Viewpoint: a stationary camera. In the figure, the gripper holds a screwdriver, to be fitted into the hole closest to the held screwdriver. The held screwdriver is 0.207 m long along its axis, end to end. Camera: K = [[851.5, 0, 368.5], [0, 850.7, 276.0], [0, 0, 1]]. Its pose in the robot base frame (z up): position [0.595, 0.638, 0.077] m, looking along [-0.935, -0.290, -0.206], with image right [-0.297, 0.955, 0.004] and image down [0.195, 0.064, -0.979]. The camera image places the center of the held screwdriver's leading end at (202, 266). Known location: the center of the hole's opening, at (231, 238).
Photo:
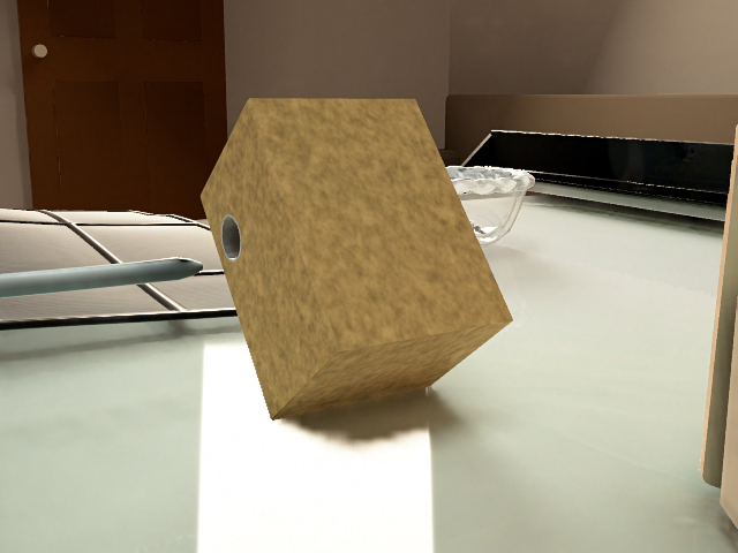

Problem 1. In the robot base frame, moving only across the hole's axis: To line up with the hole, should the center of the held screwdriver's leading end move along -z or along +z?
+z
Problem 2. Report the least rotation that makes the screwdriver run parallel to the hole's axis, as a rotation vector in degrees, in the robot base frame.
[0, 0, 2]
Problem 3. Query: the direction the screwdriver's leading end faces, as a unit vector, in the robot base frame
[-0.75, 0.67, -0.01]
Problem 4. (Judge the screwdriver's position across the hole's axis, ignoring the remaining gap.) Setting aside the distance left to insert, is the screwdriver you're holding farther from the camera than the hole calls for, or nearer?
Nearer
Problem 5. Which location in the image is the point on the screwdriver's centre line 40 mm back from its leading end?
(21, 283)
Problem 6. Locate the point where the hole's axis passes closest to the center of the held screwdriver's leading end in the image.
(195, 241)
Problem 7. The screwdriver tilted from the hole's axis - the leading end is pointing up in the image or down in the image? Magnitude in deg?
Down, 1°
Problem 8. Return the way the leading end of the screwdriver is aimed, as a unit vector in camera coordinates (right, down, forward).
[0.86, -0.10, 0.51]
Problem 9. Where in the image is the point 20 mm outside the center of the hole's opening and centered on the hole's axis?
(150, 245)
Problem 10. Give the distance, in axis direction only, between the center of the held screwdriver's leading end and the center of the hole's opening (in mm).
9 mm
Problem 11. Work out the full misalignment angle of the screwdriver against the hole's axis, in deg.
2°
